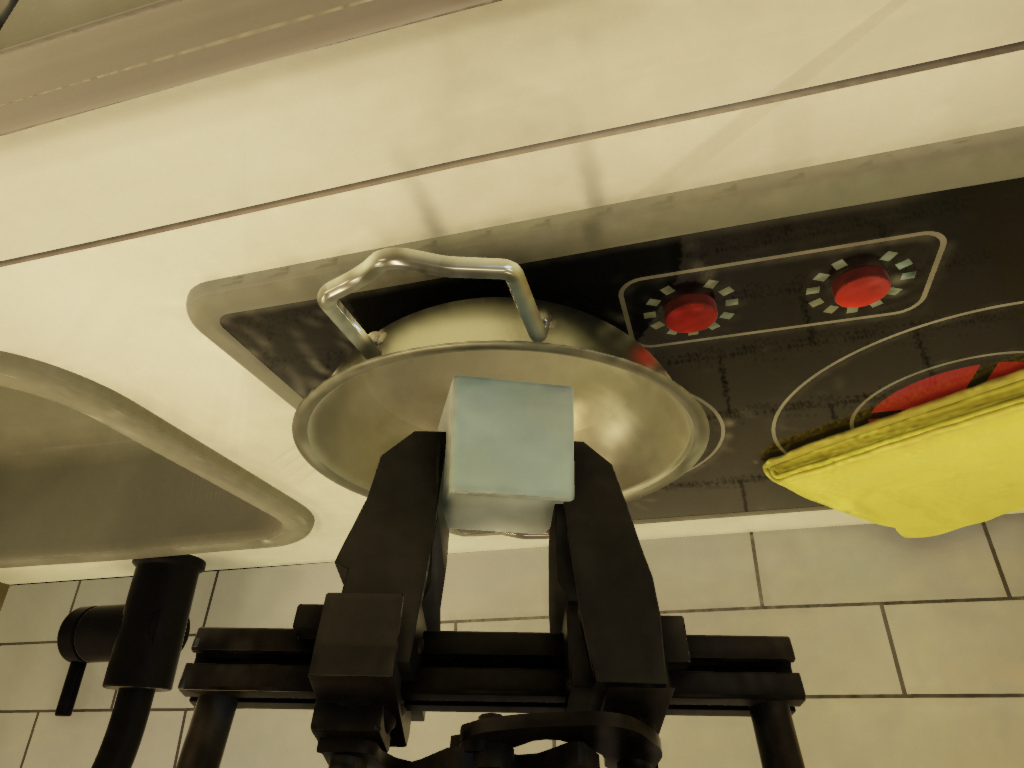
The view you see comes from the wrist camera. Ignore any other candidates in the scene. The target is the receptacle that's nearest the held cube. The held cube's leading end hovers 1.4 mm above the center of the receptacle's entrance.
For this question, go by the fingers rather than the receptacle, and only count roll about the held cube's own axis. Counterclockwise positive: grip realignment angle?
+12°
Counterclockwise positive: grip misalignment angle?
-12°
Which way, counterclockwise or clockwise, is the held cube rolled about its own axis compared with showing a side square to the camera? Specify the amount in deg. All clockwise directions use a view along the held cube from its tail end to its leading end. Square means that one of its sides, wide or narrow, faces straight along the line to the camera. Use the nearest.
11 degrees clockwise
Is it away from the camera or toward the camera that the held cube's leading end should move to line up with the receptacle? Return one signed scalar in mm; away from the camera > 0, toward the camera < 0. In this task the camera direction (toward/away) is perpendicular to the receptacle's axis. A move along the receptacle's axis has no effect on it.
27.3
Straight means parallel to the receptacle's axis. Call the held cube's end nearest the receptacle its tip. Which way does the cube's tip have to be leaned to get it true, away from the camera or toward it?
Away
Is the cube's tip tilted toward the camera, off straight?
Yes.
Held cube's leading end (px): (503, 406)
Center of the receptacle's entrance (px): (502, 452)
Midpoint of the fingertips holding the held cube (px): (500, 462)
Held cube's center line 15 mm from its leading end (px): (502, 474)
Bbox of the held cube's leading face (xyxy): [438, 371, 577, 434]
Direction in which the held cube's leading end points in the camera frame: [0.01, -0.89, 0.46]
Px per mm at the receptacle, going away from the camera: 1.7
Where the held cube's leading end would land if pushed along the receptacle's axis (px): (503, 400)
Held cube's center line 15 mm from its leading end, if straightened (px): (502, 473)
